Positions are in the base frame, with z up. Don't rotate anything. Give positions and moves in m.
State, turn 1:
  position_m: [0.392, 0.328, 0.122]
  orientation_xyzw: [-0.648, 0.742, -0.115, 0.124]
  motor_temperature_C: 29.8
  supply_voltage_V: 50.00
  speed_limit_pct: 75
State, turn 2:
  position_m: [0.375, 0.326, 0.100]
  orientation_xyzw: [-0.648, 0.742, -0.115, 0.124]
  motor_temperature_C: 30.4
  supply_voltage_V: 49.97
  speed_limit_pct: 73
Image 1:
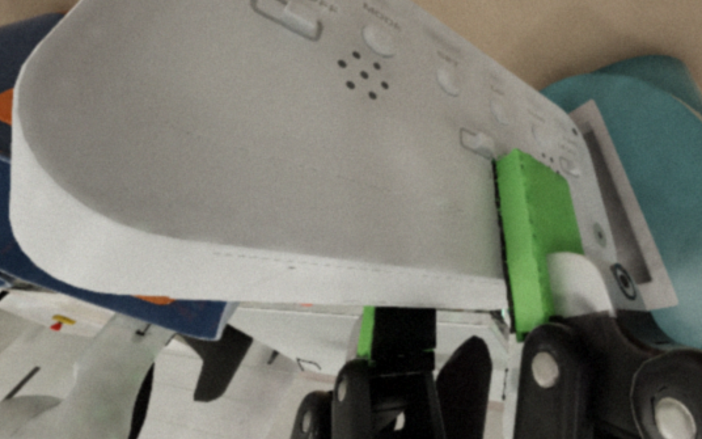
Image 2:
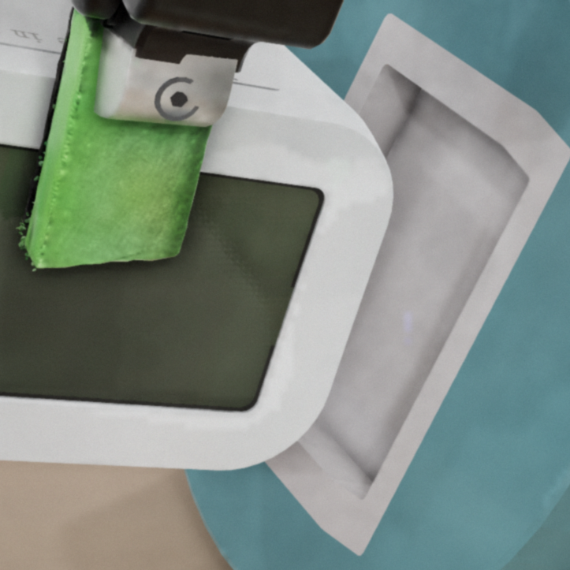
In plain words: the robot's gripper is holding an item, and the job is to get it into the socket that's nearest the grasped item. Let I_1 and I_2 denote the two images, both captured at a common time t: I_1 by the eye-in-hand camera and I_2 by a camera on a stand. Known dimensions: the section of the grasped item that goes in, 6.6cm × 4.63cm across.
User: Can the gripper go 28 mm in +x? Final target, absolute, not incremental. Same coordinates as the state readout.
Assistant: [0.403, 0.326, 0.100]
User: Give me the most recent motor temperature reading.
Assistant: 30.4 C
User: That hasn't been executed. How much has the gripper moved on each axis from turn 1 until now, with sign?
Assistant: [-0.017, -0.002, -0.022]
